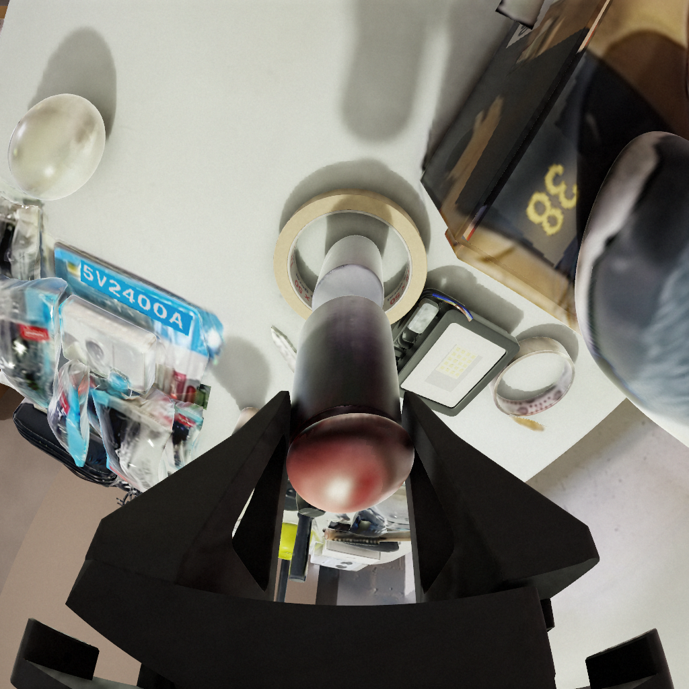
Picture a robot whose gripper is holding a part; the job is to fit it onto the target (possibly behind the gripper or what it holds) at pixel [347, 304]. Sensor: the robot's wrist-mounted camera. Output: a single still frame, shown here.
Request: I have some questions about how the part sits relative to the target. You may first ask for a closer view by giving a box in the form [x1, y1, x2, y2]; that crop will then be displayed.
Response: [130, 180, 540, 590]
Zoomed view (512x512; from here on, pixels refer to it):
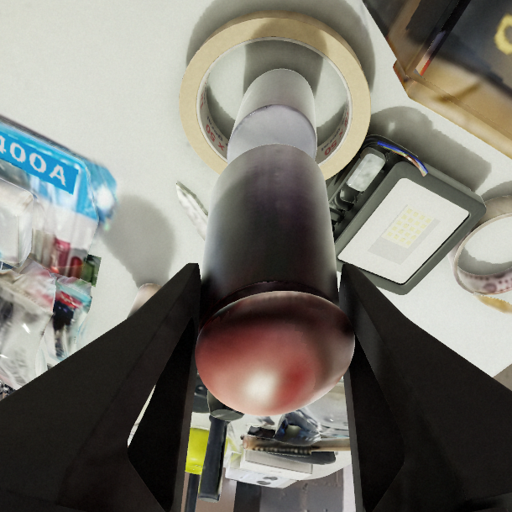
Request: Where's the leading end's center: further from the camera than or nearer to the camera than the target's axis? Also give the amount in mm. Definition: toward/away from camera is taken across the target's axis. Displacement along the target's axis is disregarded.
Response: Nearer, 6.6 mm
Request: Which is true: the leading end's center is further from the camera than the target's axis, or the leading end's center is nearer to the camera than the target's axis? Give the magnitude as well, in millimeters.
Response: Nearer, 6.6 mm
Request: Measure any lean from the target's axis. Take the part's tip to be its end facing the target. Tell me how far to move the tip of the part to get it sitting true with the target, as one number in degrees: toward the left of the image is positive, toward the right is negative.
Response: -4°
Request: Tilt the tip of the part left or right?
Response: Right
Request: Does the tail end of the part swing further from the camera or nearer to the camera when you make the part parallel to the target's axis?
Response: Further
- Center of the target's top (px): (271, 155)
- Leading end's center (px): (267, 206)
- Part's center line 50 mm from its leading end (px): (267, 315)
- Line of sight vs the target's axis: 31°
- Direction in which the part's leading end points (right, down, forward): [0.00, -0.56, 0.83]
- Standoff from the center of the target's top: 45.9 mm
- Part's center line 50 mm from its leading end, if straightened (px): (253, 321)
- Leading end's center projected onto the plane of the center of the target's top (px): (274, 142)
